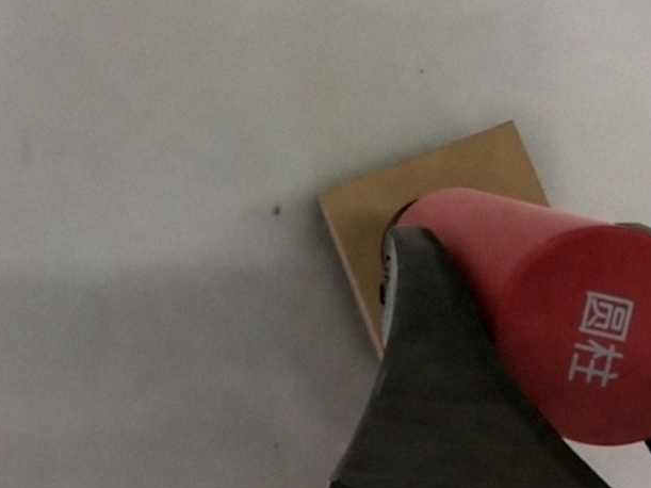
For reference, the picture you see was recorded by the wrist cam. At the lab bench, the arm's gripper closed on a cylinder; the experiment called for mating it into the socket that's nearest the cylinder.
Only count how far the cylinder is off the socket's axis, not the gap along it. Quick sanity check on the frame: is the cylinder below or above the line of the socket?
Above

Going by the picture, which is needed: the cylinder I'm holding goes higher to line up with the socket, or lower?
lower

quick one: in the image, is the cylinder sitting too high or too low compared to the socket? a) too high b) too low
a

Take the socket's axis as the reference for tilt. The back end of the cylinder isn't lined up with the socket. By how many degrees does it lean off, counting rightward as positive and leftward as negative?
+3.6°

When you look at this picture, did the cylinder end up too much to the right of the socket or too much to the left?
left

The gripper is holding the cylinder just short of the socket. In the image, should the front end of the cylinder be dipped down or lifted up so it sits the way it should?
down
